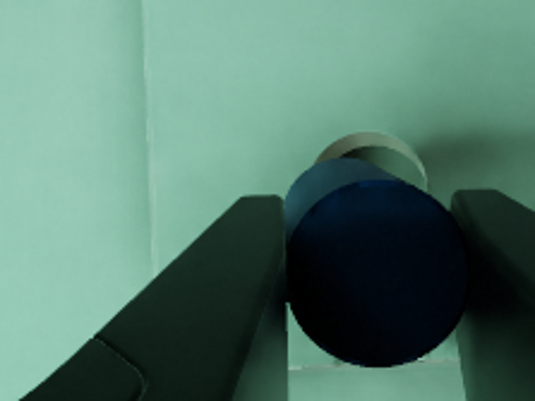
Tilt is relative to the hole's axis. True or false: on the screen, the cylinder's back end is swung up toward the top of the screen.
False
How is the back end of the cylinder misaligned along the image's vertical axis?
Tilted down
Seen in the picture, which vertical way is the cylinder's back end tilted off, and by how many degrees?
Down, 9°
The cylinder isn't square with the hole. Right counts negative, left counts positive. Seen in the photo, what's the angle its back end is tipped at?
-8°
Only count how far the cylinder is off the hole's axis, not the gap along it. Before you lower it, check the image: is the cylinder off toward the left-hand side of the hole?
Yes
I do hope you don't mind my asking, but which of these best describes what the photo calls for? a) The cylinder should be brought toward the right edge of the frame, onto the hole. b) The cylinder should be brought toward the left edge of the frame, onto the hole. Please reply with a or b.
a
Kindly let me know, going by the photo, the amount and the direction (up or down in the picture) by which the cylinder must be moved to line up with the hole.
Up, 5.0 mm
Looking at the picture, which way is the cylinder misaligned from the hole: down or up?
Down
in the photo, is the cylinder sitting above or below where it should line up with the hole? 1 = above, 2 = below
2
